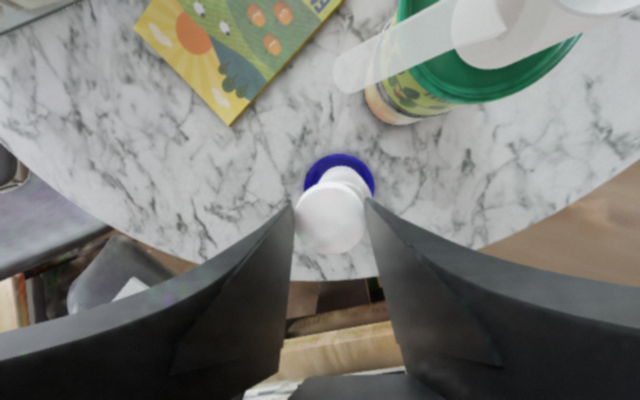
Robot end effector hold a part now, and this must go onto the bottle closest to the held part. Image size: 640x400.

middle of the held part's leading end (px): (329, 214)
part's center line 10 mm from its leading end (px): (330, 220)
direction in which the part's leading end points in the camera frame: [0.02, -0.31, 0.95]
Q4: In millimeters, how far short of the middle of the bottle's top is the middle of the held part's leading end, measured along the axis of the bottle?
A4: Can't tell exactly from this far: about 11 to 27 mm. A closer look would help.
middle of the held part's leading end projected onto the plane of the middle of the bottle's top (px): (330, 207)
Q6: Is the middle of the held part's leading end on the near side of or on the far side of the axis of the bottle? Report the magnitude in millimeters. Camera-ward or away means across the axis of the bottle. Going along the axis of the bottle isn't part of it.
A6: near side, 1.3 mm
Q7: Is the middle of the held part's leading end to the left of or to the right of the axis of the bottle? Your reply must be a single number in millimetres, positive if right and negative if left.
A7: -8.6
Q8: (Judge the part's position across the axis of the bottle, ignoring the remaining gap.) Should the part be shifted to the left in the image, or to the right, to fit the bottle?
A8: It should be shifted to the right.
